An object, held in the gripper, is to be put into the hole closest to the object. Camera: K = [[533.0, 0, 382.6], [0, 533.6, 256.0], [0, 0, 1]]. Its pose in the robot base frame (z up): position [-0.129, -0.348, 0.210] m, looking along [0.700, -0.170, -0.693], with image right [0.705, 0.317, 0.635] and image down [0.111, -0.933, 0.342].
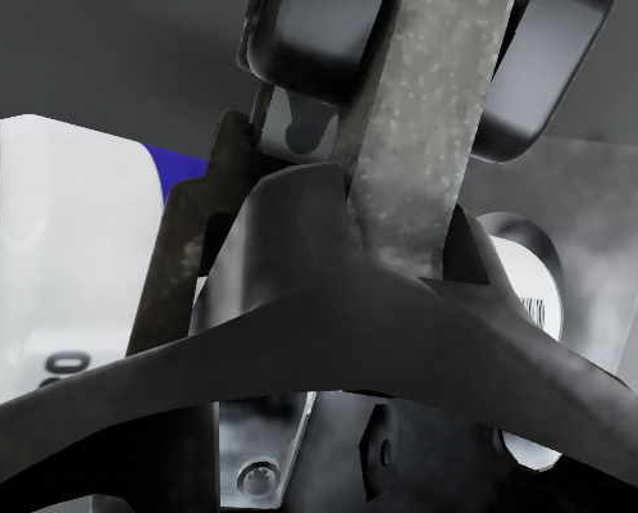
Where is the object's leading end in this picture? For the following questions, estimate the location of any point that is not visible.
x=494, y=316

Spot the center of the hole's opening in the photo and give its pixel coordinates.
x=493, y=285

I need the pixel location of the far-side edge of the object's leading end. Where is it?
x=438, y=309

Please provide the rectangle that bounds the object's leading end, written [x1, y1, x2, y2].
[438, 243, 563, 392]

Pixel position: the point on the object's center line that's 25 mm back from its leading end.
x=454, y=313

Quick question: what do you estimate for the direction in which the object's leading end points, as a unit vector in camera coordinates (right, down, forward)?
[0.72, 0.13, 0.68]

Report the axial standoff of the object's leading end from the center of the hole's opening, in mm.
10.0 mm

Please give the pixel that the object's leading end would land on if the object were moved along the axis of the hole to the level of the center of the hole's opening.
x=508, y=317

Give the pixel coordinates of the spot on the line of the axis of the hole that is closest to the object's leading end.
x=479, y=283

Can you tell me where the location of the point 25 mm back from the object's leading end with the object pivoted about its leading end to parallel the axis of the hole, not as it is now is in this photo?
x=455, y=314

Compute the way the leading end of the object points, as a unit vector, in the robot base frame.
[1.00, -0.01, 0.02]

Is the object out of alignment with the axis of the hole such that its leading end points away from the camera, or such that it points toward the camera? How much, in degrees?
toward, 1°

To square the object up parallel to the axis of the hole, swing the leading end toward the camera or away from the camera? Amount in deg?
away, 1°

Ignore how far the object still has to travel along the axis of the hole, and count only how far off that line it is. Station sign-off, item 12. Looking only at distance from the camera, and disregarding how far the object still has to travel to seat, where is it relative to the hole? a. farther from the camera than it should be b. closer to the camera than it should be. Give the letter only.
b

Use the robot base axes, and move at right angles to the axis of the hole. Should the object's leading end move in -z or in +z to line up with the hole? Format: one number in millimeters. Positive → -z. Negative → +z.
12.1

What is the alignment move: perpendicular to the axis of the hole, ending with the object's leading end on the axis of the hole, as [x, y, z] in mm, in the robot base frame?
[0.0, 8.9, -12.1]

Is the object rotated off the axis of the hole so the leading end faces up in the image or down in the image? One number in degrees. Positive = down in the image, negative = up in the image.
1
